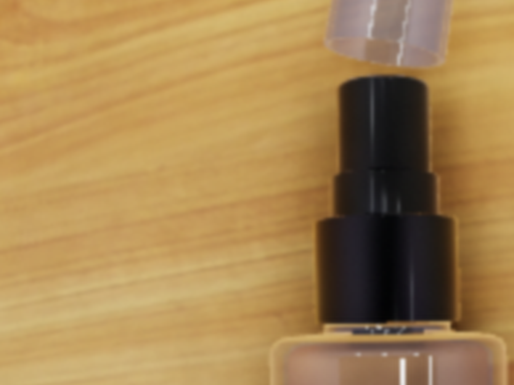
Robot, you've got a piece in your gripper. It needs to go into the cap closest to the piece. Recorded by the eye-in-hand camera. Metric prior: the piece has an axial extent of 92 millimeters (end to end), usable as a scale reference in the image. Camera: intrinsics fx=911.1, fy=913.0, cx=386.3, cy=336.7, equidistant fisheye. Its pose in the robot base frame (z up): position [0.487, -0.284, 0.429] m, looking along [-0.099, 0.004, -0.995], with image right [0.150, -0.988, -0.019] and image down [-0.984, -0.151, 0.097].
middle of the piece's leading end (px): [383, 84]
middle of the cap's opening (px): [383, 52]
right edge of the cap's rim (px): [439, 61]
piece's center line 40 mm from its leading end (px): [387, 338]
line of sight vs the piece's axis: 76°
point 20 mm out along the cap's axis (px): [364, 176]
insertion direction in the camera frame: [0.15, -0.98, -0.10]
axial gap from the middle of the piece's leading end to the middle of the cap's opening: 5.1 mm
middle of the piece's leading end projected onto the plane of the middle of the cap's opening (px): [387, 54]
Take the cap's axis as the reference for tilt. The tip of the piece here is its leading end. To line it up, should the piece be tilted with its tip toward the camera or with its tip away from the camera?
Tilt it 4° with its tip toward the camera.
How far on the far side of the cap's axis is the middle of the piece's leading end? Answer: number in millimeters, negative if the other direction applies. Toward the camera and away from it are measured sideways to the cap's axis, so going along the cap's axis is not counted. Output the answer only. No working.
0.5
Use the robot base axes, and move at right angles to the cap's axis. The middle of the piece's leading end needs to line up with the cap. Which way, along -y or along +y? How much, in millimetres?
+y, 0.6 mm
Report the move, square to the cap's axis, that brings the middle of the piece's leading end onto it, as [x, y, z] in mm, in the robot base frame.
[0.0, 0.6, 0.5]
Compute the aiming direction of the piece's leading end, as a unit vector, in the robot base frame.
[0.98, 0.17, -0.06]
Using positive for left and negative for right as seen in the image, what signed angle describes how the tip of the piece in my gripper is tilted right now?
10°
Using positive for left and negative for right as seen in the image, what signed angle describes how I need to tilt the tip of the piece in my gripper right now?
-10°
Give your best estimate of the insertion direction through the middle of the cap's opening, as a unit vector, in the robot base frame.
[1.00, 0.00, 0.00]
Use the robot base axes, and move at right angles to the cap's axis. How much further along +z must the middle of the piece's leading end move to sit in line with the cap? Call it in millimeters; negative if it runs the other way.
0.5
